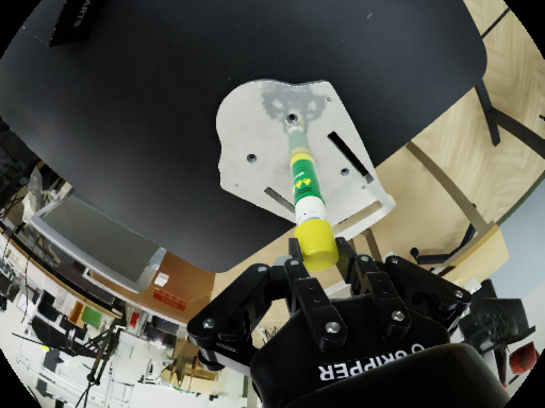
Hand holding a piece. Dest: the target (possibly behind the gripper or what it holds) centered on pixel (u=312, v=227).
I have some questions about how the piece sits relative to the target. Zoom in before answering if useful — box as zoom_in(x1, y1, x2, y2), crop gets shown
zoom_in(270, 180, 380, 290)
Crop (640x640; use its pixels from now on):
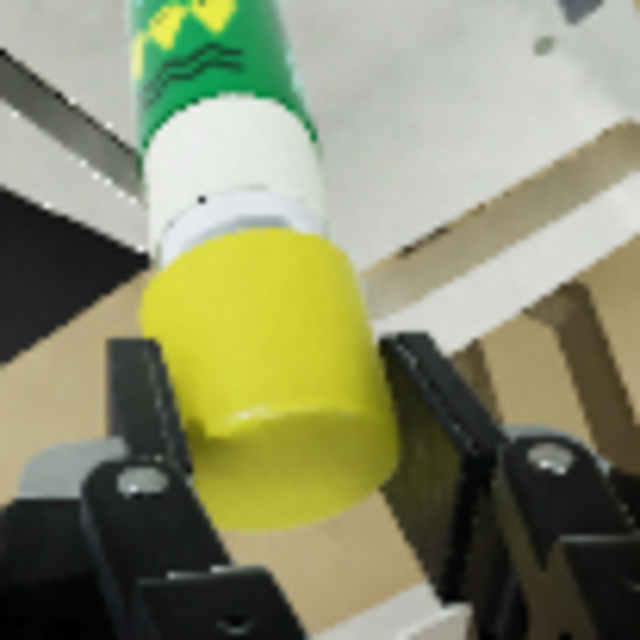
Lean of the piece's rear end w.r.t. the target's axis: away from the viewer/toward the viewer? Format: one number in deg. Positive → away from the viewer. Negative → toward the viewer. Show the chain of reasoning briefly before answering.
If it were straight, the piece would be seen about 48° from end-on
It's seen about 52° from end-on
Its rear end leans 52 - 48 = 4° away from the viewer, so its leading end points toward the viewer
So: +4
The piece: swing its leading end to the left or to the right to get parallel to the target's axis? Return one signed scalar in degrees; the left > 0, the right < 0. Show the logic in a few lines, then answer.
Leading end at (249,301)
20 mm back along its center line: (273,418)
If it were straight, that would be at (265,414)
The difference has a component of 7.7 px to the right
At about 7.7 px/mm, that's 7.7 / 7.7 = 1.0 mm
Its rear end leans asin(1.0 / 20) = 3° that way, so its leading end points to the left
So: -3
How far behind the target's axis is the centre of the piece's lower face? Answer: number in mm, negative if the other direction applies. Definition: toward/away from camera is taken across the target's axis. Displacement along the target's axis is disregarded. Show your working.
Leading end at (249,301), target at (247,276)
Gap along the axis ≈ 7.1 mm
Pushed straight on, it lands at (244,266)
Its miss has a component of 11.0 px toward the viewer
Scale that way ≈ 4.68 px/mm
Offset = 11.0 / 4.68 = 2.4 mm
So: -2.4
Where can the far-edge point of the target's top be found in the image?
(255,330)
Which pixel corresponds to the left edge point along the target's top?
(164,289)
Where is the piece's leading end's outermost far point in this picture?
(258,364)
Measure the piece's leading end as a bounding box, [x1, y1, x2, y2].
[140, 226, 358, 367]
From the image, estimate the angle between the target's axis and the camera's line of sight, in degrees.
47
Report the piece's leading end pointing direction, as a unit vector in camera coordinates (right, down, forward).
[-0.04, -0.68, 0.73]
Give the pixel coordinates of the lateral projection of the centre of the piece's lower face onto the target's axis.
(252,312)
